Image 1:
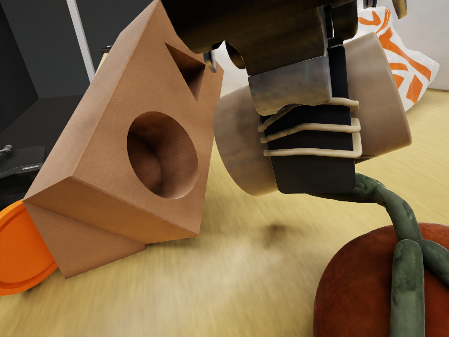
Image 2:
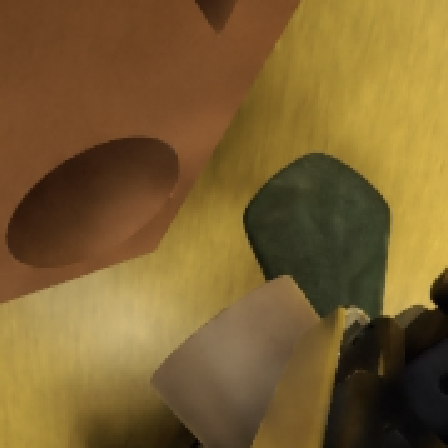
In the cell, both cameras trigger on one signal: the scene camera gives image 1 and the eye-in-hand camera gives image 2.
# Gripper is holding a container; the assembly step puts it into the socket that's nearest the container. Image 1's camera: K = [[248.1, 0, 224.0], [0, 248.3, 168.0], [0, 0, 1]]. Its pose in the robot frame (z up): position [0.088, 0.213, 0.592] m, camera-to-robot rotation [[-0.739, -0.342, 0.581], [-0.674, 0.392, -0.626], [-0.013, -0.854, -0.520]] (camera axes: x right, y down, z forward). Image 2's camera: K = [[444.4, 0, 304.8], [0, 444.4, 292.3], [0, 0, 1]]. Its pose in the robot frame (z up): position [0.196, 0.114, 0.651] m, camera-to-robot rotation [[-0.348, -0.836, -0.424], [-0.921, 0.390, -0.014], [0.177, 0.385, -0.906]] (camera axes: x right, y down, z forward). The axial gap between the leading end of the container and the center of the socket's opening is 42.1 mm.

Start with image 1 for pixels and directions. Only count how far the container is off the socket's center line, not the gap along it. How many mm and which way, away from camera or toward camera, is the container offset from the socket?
3.0 mm away from the camera.
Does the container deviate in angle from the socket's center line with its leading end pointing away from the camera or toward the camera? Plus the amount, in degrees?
Away, 1 degree
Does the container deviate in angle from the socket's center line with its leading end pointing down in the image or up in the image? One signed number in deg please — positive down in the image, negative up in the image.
1
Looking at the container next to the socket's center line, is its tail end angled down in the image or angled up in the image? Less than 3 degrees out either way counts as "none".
none
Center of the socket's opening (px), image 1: (167, 154)
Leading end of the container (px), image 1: (247, 145)
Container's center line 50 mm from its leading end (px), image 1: (379, 94)
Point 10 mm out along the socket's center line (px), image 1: (181, 148)
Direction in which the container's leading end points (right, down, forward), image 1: [-0.78, 0.27, 0.56]
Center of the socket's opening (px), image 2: (102, 207)
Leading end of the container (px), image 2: (224, 330)
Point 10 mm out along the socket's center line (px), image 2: (127, 237)
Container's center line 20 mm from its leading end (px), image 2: (271, 390)
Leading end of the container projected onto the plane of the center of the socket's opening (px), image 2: (126, 211)
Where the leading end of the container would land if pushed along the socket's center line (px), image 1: (178, 170)
